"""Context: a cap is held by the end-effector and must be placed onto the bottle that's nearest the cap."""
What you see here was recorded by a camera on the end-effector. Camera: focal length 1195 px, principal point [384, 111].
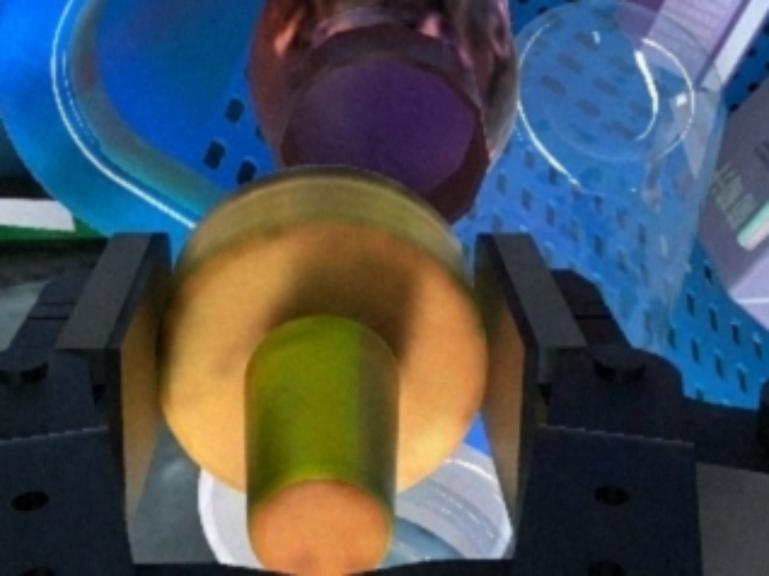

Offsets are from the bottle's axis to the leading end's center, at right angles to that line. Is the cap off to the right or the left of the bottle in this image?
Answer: The left
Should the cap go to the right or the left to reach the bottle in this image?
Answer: The right
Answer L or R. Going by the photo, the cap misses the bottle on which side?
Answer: L
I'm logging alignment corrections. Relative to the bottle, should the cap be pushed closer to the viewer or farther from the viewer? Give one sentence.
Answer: It should be pushed closer to the viewer.
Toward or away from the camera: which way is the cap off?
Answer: Away from the camera
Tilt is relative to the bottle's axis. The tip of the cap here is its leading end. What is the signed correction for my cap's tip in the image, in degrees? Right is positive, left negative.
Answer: 3.2°
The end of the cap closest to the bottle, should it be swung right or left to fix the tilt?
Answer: It should be swung right.
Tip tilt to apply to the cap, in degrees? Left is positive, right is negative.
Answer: -3.2°
